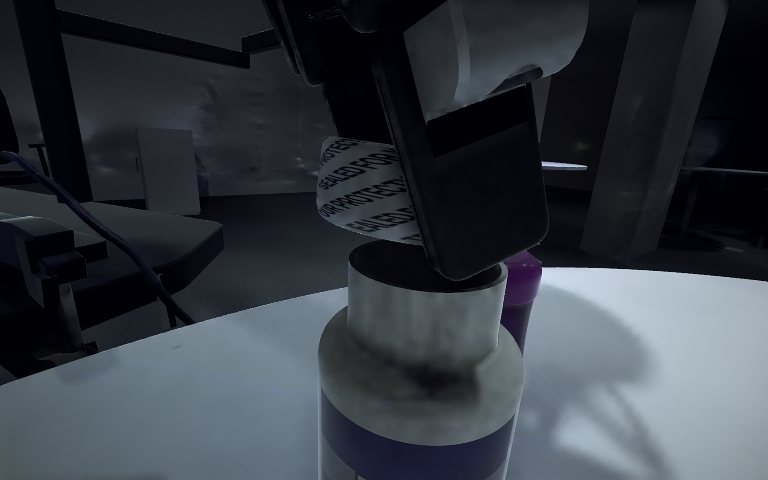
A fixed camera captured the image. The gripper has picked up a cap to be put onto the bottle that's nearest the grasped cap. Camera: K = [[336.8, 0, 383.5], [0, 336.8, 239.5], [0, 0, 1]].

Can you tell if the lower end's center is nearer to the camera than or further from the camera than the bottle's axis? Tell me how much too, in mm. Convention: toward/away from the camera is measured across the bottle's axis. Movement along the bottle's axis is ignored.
6.6 mm further

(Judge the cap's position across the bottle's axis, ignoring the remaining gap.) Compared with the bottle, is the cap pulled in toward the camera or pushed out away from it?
Pushed out

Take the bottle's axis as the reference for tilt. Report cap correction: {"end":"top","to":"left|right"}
{"end":"top","to":"left"}

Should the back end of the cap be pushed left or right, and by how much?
Left, 5.8°

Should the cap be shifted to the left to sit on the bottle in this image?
No

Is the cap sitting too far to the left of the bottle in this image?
Yes

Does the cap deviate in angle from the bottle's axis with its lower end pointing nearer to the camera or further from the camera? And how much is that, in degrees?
1.7 degrees nearer

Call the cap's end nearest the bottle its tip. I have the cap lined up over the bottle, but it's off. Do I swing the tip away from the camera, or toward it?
Away from the camera.

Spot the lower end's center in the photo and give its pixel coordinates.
(402, 221)

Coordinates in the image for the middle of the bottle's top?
(426, 259)

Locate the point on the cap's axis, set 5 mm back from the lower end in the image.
(405, 200)

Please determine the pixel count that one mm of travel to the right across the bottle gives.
4.7

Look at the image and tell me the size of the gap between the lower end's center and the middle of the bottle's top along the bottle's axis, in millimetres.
6.5

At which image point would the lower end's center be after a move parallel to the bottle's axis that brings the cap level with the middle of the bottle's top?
(400, 248)

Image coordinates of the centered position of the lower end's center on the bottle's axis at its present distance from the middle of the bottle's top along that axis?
(428, 230)

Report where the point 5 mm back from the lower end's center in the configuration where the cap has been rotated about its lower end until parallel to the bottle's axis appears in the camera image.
(403, 199)
